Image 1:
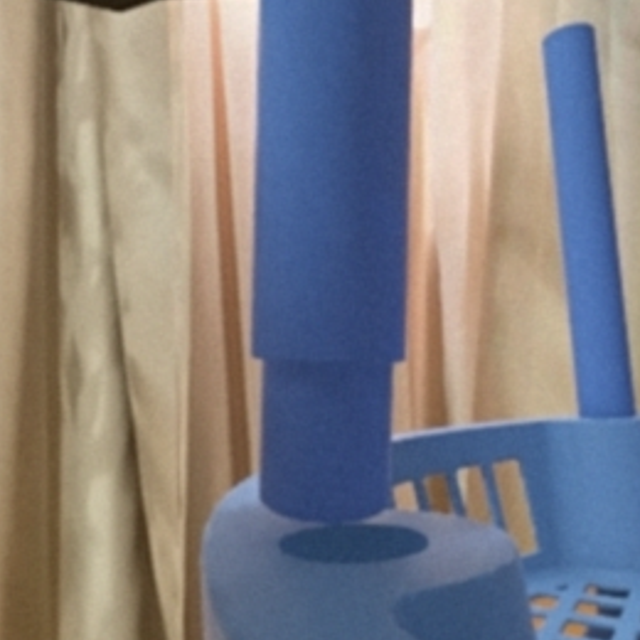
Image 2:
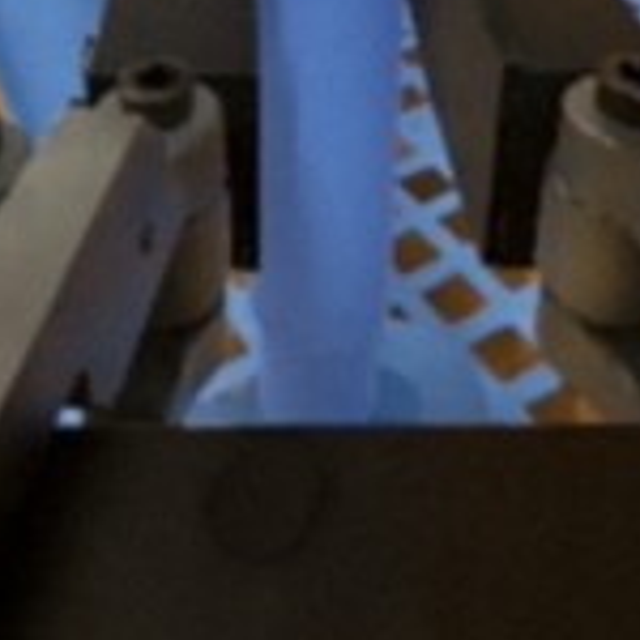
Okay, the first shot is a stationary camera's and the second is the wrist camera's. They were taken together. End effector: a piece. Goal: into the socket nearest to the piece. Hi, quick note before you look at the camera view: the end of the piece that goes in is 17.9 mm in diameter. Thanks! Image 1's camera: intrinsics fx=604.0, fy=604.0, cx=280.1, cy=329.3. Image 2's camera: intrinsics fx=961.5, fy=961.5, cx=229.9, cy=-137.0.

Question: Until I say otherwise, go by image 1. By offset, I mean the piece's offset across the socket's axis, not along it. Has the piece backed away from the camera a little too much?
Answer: Yes

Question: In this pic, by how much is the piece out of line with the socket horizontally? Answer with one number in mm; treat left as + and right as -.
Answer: +3 mm

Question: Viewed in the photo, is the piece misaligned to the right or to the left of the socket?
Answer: Left

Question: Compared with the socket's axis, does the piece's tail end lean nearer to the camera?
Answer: Yes

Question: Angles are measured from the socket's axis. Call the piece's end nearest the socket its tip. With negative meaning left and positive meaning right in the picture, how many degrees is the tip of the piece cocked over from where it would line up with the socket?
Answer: -5°
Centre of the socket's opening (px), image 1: (352, 541)
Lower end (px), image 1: (323, 504)
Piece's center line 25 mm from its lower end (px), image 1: (327, 322)
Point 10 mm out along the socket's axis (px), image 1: (347, 460)
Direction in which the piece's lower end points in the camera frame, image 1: [-0.02, 1.00, 0.00]
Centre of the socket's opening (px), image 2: (364, 413)
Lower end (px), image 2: (315, 398)
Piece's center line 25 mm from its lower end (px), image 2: (318, 271)
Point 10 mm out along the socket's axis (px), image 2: (358, 365)
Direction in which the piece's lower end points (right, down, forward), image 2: [0.01, 0.94, 0.33]
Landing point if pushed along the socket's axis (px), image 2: (318, 414)
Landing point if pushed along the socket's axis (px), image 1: (325, 530)
